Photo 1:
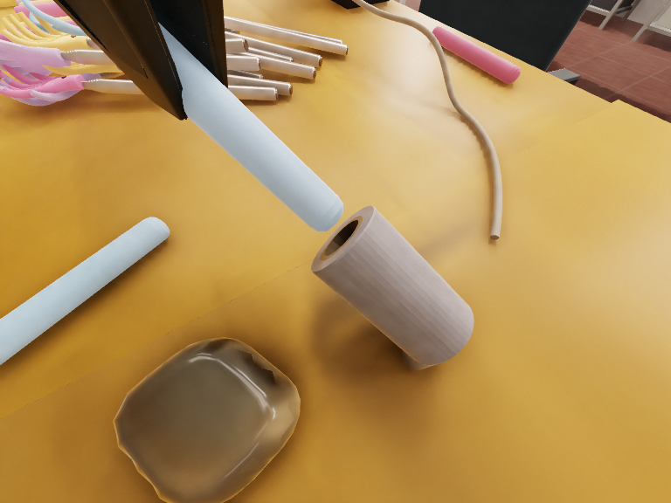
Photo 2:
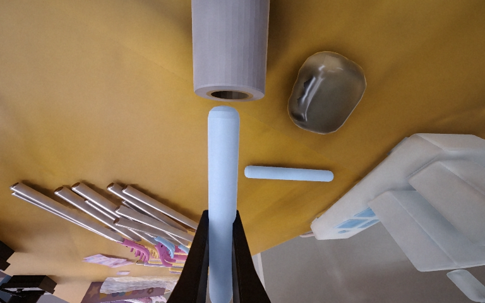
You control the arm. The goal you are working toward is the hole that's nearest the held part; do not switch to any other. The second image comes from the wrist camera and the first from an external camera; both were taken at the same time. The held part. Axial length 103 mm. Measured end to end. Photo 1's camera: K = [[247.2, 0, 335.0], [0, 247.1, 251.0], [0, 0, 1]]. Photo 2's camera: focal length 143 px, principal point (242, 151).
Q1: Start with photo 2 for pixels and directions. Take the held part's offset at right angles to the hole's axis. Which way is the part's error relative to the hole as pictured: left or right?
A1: Left

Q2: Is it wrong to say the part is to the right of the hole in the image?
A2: Yes

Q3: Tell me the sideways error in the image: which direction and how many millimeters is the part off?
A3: Left, 2.4 mm

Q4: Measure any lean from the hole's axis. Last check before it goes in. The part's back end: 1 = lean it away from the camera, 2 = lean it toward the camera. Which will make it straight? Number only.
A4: 2
